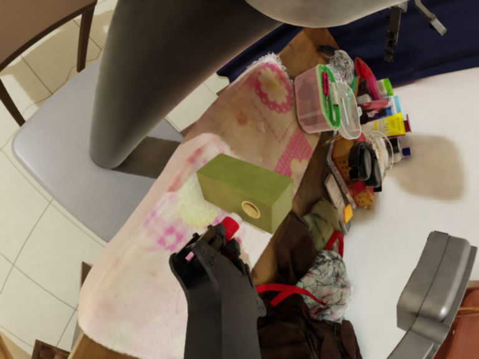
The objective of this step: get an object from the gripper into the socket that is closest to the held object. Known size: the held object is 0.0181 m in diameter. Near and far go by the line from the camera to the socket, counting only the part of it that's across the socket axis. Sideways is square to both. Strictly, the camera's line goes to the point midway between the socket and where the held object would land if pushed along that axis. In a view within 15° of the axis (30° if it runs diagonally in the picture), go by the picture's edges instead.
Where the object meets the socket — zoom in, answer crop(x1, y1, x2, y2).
crop(200, 180, 300, 280)
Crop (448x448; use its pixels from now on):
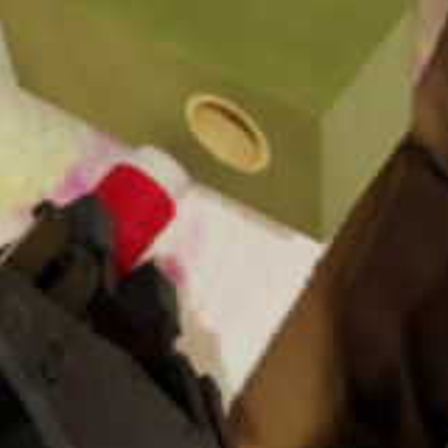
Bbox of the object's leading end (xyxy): [140, 144, 191, 188]
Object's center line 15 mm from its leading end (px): [124, 214]
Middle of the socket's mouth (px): [226, 134]
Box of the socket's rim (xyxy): [192, 101, 262, 165]
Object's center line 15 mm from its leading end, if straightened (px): [124, 210]

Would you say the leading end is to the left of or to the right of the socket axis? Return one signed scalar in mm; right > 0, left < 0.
-5.2
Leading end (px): [165, 166]

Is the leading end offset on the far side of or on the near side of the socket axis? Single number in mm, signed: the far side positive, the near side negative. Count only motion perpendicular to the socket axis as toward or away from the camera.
+11.8

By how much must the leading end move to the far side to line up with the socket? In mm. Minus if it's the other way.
-11.8
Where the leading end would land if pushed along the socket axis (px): [192, 137]
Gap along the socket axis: 10.5 mm

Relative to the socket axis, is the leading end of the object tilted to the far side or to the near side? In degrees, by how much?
Near side, 6°

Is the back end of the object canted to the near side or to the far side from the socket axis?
Far side
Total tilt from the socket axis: 7°
